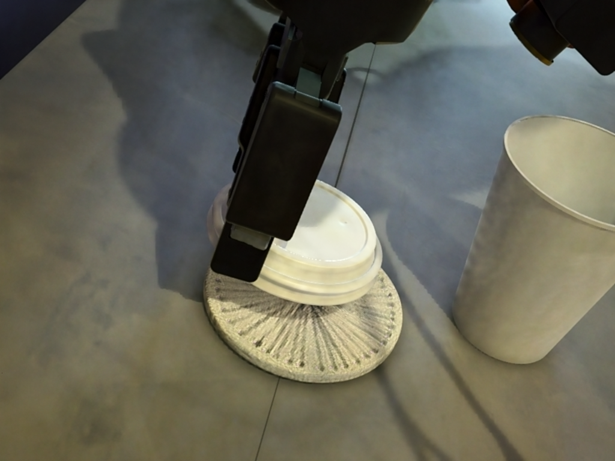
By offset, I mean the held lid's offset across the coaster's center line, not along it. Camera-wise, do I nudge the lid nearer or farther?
nearer
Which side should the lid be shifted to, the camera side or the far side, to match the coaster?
The camera side, 8.3 mm.
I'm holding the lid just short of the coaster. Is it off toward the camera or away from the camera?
It's off away from the camera.
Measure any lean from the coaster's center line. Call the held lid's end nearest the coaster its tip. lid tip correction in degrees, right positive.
4
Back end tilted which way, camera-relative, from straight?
Away from the camera.
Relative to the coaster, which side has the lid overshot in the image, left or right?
Left
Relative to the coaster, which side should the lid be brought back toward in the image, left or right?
Right
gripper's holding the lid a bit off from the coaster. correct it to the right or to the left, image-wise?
to the right
